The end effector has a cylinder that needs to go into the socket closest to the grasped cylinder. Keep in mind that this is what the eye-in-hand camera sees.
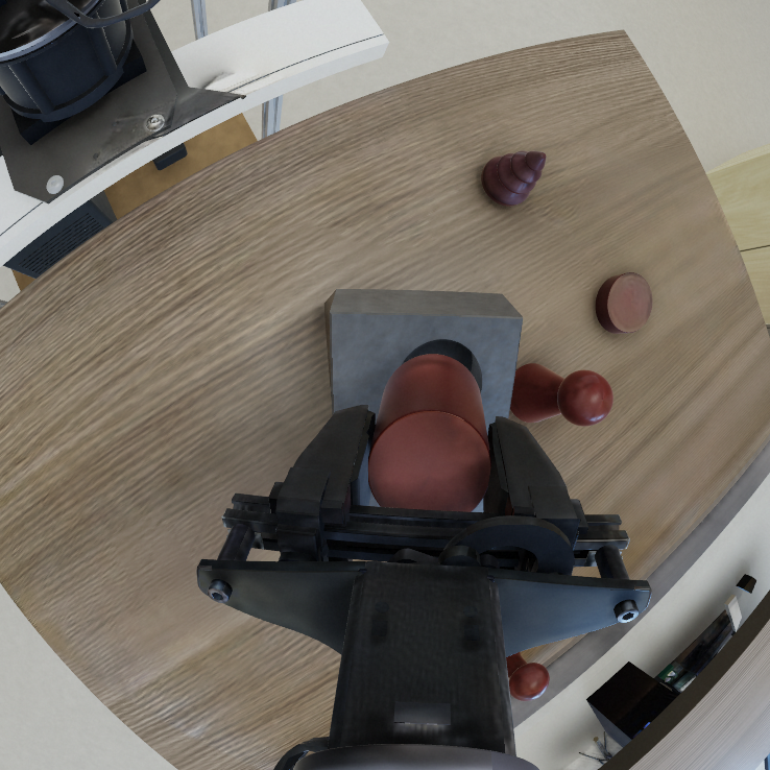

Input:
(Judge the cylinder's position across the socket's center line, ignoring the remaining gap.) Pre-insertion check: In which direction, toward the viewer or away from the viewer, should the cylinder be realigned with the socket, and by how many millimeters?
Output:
Away from the viewer, 8.2 mm
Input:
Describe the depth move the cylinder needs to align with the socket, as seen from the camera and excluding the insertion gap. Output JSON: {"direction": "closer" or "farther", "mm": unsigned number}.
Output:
{"direction": "farther", "mm": 8.2}
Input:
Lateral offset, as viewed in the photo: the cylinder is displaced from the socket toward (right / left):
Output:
Left
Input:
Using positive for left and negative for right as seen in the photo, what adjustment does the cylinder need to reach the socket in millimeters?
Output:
-4.8 mm
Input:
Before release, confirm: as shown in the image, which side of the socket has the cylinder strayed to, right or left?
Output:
Left
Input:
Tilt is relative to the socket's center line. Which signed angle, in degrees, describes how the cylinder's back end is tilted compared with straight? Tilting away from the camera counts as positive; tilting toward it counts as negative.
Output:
-2°
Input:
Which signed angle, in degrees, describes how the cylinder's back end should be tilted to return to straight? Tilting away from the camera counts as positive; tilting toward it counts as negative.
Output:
+2°
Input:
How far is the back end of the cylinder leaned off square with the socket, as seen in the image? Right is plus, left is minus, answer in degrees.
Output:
-6°
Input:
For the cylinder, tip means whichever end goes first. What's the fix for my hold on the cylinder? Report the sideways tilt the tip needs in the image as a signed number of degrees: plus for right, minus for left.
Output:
-6°
